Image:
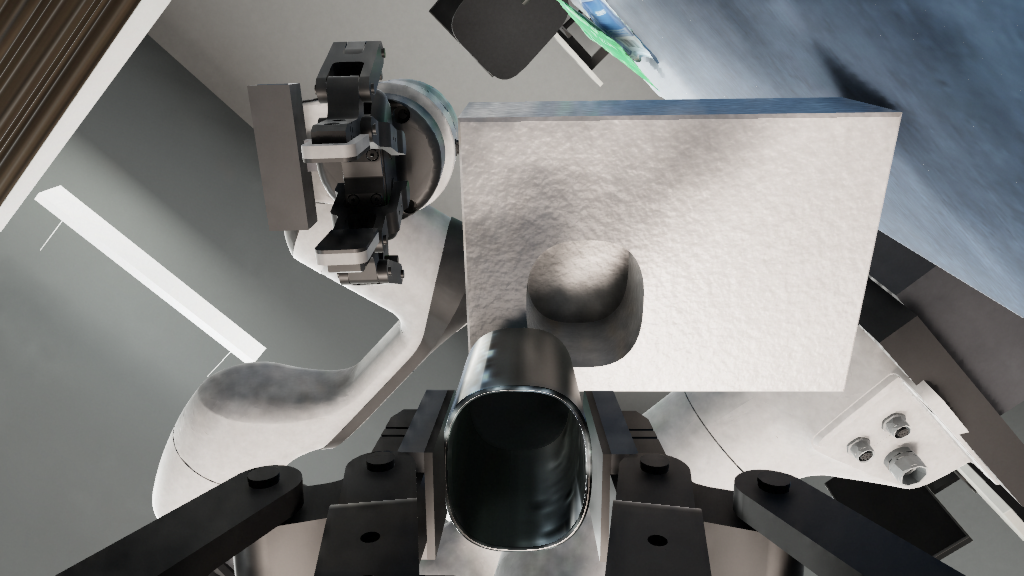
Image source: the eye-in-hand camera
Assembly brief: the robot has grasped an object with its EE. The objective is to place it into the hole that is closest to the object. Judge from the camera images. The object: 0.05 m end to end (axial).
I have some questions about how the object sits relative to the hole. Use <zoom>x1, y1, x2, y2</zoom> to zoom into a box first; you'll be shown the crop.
<zoom>200, 26, 750, 576</zoom>
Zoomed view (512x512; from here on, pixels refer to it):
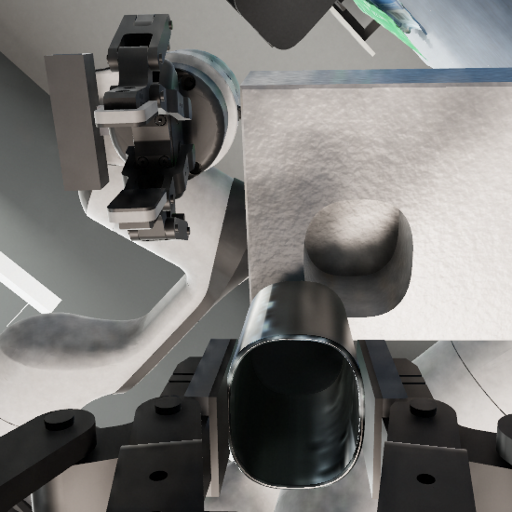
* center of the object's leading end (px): (297, 338)
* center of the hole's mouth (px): (358, 261)
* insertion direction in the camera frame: [0.03, -0.38, 0.92]
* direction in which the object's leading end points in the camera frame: [0.02, -0.19, 0.98]
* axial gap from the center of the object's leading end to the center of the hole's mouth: 0.006 m
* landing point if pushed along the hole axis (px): (297, 328)
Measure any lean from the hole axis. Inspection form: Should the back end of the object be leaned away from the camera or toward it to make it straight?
The back end should be leaned 11° away from the camera.
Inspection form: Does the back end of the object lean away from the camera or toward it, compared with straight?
The back end leans 11° toward the camera.
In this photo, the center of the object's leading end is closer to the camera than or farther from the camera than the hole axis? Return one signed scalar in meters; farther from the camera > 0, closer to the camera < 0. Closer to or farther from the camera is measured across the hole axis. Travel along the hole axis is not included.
0.022
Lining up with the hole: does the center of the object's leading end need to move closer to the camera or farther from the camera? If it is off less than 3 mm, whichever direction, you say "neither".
closer
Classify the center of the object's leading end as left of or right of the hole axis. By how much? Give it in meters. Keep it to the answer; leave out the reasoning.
left, 0.020 m
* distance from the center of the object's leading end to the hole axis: 0.030 m
